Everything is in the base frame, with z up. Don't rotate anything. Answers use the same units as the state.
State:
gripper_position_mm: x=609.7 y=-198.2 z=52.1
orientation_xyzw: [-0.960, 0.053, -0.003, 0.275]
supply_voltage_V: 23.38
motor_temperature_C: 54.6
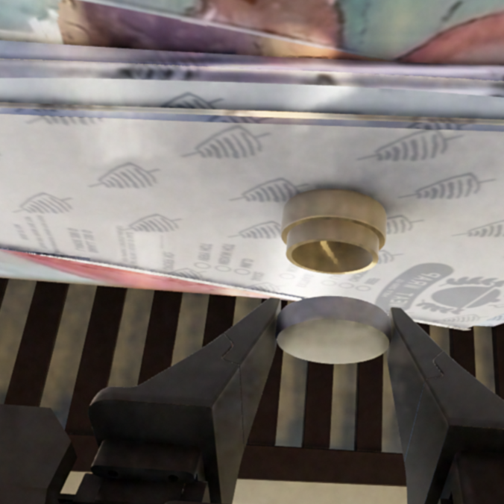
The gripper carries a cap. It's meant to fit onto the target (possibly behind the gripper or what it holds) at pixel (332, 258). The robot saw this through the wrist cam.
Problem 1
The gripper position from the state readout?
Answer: x=609.7 y=-198.2 z=52.1
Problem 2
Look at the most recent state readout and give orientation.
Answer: [-0.960, 0.053, -0.003, 0.275]
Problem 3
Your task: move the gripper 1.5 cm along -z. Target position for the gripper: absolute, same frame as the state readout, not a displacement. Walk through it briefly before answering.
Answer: Now at x=609.7 y=-198.2 z=52.1
Move by x=0.0 y=0.0 z=-15.0
x: 609.7 + 0.0 = 609.7
y: -198.2 + 0.0 = -198.2
z: 52.1 - 15.0 = 37.1
Answer: x=609.7 y=-198.2 z=37.1
